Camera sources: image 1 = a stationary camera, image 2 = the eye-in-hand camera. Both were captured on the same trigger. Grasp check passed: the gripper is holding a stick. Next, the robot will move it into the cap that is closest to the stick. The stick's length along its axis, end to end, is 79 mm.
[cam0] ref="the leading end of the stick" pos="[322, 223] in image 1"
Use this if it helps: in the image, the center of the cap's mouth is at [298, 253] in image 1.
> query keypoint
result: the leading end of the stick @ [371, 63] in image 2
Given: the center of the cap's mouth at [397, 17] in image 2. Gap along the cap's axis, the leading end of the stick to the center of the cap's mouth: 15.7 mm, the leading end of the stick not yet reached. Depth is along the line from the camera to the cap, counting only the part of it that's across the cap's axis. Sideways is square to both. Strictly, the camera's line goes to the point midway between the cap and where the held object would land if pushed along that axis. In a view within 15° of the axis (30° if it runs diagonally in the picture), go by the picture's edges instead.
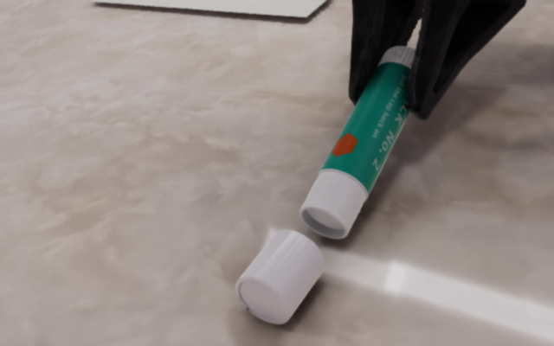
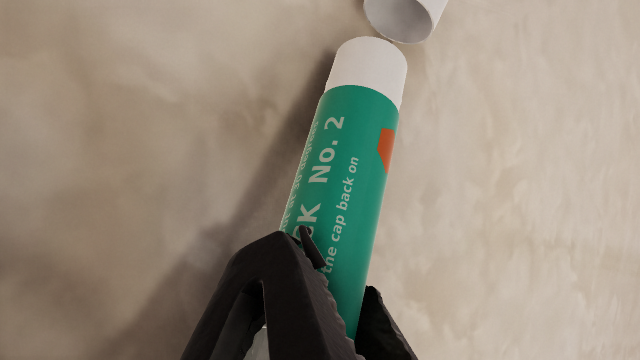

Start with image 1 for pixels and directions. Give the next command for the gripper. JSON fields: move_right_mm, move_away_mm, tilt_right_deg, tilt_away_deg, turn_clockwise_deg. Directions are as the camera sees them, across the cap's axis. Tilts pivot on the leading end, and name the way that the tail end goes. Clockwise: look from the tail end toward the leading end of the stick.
{"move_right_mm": -0.6, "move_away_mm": 0.1, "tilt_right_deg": 8, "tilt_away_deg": 13, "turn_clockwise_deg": 0}
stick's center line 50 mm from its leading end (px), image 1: [378, 116]
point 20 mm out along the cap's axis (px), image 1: [327, 215]
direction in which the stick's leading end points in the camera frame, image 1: [-0.45, 0.76, -0.47]
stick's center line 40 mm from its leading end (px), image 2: [335, 202]
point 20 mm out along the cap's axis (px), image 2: [366, 78]
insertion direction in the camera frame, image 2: [0.44, -0.84, 0.31]
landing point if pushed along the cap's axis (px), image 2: [396, 16]
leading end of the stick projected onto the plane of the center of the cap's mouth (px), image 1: [299, 254]
